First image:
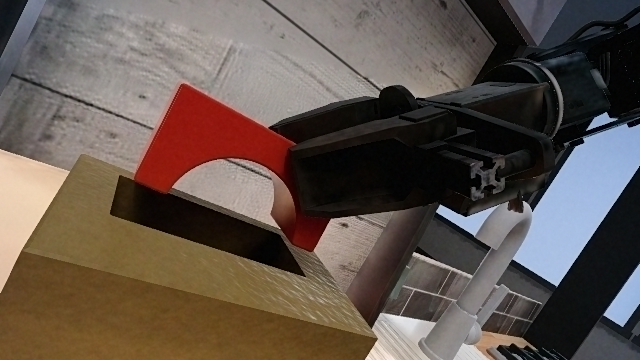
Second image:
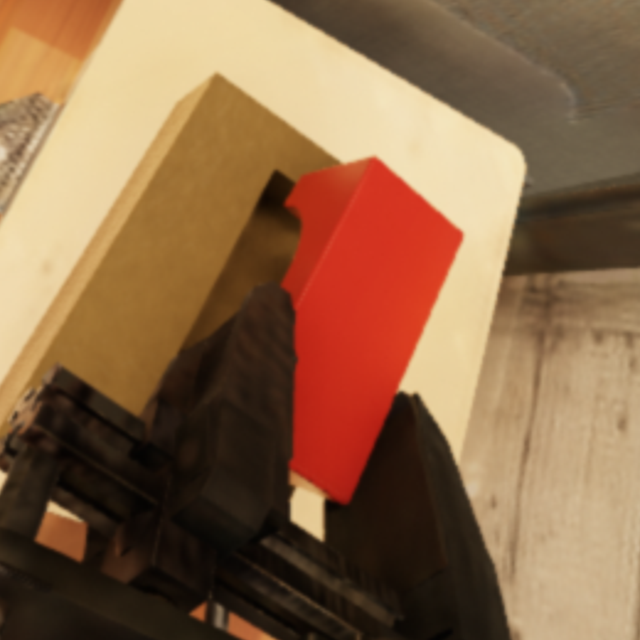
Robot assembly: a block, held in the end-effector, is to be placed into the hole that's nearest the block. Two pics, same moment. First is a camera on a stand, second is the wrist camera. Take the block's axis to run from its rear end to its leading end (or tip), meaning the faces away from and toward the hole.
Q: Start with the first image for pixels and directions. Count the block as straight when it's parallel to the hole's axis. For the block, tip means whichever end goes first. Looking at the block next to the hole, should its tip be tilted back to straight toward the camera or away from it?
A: Its tip should be tilted back away from the camera.
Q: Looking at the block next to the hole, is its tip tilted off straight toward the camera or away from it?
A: Its tip is tilted off toward the camera.
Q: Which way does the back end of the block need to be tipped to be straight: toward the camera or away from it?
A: The back end needs to be tipped toward the camera.
